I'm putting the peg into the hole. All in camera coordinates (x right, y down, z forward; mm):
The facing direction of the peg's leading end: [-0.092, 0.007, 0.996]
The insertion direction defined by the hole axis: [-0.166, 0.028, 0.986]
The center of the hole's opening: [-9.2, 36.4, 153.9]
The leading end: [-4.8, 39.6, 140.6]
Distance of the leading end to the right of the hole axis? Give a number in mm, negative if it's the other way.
2.1

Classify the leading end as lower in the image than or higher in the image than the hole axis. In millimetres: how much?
3.5 mm lower

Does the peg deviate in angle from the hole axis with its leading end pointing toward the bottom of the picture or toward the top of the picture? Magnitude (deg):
1° up

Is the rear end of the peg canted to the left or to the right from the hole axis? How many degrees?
4° left
